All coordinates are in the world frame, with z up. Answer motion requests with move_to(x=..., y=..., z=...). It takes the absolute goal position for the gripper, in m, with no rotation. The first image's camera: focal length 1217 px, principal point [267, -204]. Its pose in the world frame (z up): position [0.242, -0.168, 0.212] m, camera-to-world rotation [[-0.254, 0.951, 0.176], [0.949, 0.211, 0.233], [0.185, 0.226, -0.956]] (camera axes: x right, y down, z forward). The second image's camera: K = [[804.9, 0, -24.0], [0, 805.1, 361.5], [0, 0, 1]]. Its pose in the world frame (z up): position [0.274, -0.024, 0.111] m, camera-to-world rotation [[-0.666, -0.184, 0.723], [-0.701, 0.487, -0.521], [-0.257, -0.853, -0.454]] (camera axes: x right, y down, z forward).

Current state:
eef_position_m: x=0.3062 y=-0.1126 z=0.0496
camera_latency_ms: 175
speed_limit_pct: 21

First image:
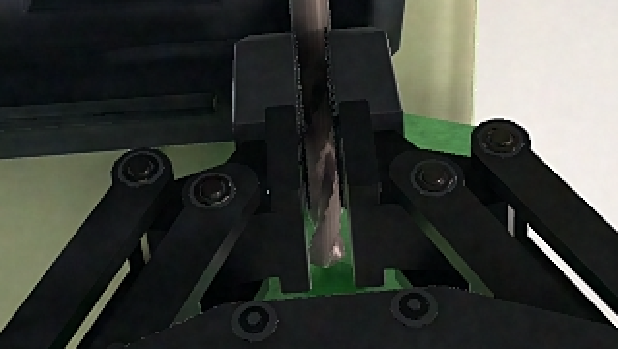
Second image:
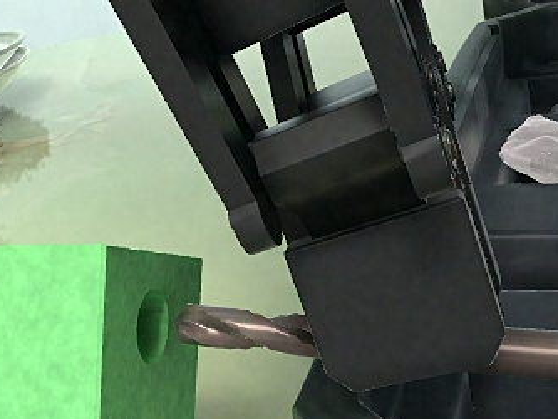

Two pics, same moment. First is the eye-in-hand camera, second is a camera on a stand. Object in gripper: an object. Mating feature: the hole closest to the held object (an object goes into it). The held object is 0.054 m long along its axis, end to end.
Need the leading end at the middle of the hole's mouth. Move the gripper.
move_to(x=0.3085, y=-0.1113, z=0.0495)
